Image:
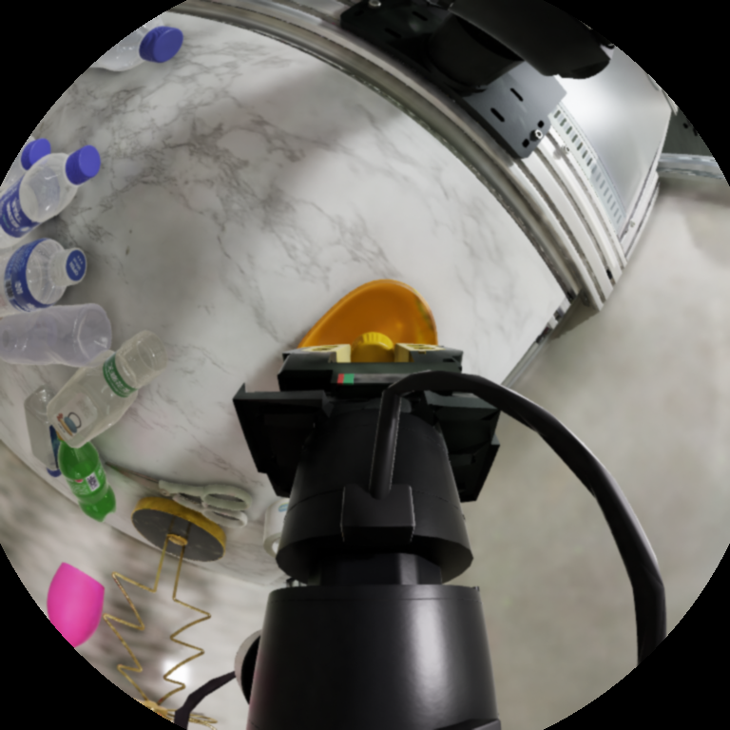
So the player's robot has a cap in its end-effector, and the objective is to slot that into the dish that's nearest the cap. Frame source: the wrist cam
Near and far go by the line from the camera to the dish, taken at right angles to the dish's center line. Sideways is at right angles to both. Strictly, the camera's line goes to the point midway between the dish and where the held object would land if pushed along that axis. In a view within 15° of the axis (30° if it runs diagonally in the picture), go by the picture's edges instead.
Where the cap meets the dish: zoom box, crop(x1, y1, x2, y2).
crop(250, 200, 480, 430)
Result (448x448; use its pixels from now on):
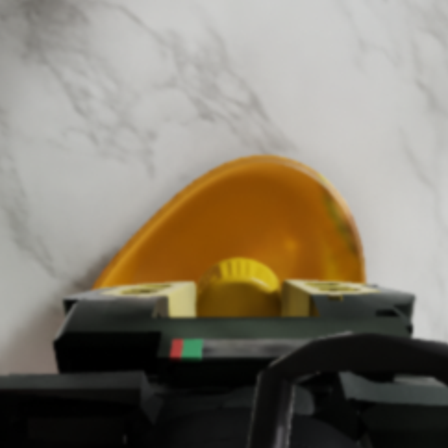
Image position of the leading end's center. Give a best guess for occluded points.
x=238, y=294
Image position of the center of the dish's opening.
x=237, y=308
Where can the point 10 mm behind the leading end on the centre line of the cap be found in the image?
x=238, y=310
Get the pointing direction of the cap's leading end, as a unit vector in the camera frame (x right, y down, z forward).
[0.02, -0.61, 0.79]
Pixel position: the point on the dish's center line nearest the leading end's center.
x=240, y=315
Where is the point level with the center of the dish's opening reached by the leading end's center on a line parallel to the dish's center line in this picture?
x=235, y=287
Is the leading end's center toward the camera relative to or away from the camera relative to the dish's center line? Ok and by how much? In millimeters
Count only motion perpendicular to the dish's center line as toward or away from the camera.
8.0 mm toward
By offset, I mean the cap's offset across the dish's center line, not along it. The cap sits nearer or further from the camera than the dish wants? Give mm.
Nearer, 8.0 mm.
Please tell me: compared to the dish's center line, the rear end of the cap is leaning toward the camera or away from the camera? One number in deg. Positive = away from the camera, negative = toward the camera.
6
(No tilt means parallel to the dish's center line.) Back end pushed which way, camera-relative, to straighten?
Toward the camera.
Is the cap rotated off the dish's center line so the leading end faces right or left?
Right
